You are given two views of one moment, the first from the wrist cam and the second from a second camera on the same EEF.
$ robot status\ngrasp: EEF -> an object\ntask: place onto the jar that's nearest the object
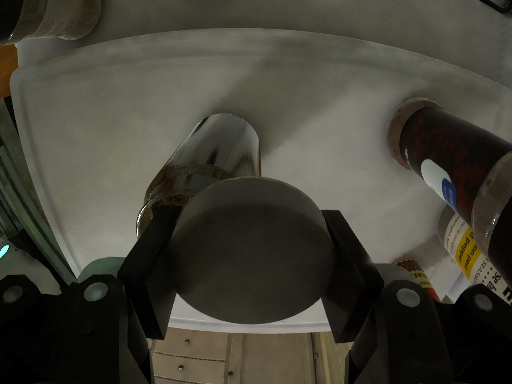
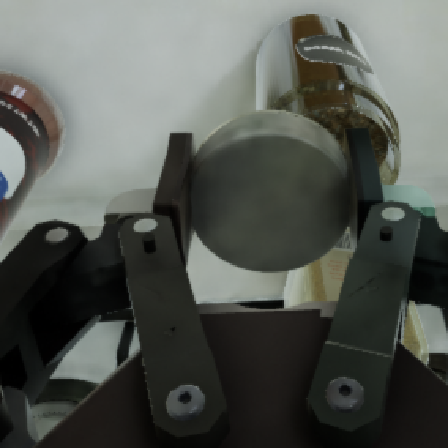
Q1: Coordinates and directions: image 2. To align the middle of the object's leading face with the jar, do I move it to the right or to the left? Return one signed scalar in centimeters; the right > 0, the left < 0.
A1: +1.8

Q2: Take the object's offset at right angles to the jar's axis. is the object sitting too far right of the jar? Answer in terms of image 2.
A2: no

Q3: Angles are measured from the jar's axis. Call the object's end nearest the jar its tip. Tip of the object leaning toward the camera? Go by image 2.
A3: Yes

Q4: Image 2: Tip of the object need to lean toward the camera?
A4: No

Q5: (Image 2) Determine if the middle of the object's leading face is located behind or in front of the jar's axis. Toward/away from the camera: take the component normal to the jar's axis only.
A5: behind

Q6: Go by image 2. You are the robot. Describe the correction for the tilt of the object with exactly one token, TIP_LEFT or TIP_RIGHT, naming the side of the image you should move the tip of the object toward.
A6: TIP_LEFT

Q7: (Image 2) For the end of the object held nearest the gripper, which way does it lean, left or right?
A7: left
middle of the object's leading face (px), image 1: (250, 245)
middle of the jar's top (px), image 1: (193, 243)
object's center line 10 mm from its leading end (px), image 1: (251, 269)
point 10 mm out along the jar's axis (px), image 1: (186, 266)
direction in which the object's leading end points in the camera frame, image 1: [-0.02, -0.47, 0.88]
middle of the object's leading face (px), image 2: (270, 181)
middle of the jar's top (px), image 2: (332, 165)
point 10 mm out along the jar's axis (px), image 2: (336, 182)
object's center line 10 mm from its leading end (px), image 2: (270, 200)
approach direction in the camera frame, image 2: [-0.03, -0.42, 0.91]
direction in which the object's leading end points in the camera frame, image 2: [-0.01, -0.45, 0.89]
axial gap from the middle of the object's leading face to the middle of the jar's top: 0.2 cm
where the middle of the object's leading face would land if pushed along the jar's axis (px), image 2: (270, 177)
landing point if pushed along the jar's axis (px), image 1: (251, 240)

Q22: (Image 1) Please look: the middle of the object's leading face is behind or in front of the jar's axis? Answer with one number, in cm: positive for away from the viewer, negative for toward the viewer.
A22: -0.6

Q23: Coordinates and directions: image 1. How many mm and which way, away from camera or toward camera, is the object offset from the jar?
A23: 6 mm toward the camera.

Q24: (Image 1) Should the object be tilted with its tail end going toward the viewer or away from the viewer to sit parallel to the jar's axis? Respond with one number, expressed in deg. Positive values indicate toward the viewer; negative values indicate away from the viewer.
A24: -2

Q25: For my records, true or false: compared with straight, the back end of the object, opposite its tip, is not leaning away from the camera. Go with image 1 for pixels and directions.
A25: True
